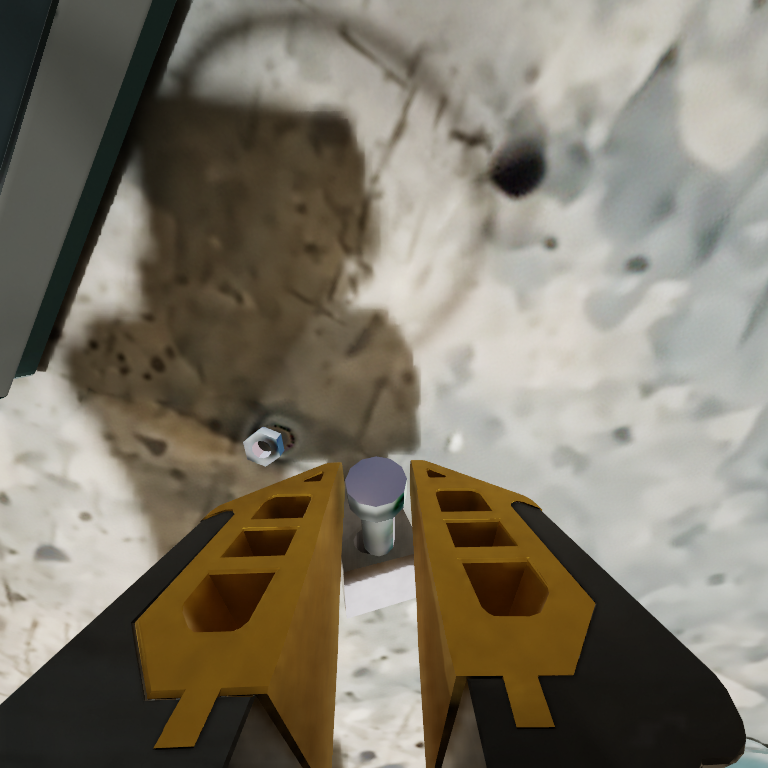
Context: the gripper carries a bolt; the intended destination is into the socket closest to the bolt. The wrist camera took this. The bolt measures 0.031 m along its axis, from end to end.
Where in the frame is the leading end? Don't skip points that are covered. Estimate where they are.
(378, 539)

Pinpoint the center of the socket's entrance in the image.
(370, 539)

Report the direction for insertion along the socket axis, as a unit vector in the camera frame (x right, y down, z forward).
[0.02, 0.97, 0.26]

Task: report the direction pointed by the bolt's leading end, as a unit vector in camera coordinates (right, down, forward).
[0.02, 0.85, 0.52]

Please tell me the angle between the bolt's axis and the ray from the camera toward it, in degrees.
30 degrees

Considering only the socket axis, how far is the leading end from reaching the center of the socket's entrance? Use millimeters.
5 mm

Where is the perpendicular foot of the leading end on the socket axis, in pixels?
(370, 528)

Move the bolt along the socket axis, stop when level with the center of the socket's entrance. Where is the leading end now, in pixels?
(379, 551)

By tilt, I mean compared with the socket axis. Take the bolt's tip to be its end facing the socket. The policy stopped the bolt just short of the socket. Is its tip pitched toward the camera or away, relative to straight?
Its tip is pitched away from the camera.

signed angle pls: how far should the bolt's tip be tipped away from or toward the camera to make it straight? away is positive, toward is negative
-16°

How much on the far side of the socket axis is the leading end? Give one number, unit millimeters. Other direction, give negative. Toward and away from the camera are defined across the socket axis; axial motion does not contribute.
-6

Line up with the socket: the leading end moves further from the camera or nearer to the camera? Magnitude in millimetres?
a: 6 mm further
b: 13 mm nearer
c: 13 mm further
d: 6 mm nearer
a
